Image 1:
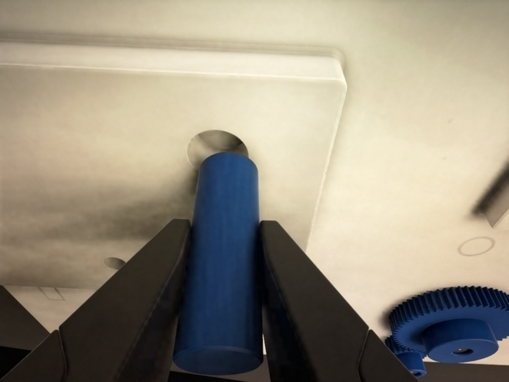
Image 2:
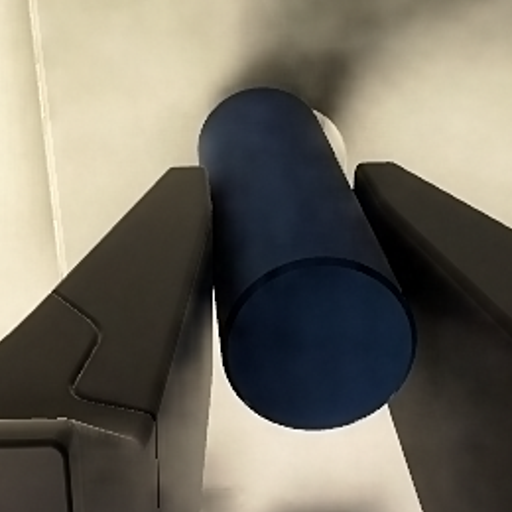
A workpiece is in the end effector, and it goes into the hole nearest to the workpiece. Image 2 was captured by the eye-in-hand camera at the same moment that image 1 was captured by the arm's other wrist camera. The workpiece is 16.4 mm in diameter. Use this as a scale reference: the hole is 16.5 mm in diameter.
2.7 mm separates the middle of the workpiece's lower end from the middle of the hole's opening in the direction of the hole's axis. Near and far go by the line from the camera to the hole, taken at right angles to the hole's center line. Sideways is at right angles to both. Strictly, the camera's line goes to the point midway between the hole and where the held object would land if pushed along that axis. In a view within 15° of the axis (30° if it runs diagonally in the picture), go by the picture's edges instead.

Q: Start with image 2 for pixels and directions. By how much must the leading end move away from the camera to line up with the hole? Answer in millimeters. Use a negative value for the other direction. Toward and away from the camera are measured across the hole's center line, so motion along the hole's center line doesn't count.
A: 4.7
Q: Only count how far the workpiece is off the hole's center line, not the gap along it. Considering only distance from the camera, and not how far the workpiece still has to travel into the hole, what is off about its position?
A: It is too close to the camera
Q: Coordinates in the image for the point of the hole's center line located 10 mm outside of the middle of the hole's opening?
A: [296, 195]
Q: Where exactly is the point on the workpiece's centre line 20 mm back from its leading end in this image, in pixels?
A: [278, 209]
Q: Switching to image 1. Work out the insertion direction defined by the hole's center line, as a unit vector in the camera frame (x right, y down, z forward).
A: [0.03, -0.71, 0.70]
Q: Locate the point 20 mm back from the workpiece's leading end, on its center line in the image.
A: [225, 232]
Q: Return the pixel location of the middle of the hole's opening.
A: [217, 155]
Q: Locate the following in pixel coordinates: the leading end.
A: [228, 173]
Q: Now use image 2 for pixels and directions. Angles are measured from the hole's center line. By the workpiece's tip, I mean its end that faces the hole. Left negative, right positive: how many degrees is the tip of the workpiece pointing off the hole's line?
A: 2°
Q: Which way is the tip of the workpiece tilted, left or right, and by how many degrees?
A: Right, 2 degrees
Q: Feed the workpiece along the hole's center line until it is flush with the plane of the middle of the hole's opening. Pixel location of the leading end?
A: [257, 139]
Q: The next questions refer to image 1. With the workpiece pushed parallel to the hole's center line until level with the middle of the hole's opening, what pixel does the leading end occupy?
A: [229, 166]
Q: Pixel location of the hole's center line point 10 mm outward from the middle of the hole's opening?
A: [213, 180]
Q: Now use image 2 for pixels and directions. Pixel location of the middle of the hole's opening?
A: [282, 163]
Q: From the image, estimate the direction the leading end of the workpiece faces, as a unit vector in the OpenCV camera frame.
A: [-0.02, -0.29, 0.96]
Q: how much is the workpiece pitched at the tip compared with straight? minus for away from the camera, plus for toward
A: -3°
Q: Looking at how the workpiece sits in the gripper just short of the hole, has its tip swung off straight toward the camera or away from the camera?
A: Its tip has swung 3° away from the camera.
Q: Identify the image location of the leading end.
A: [260, 147]
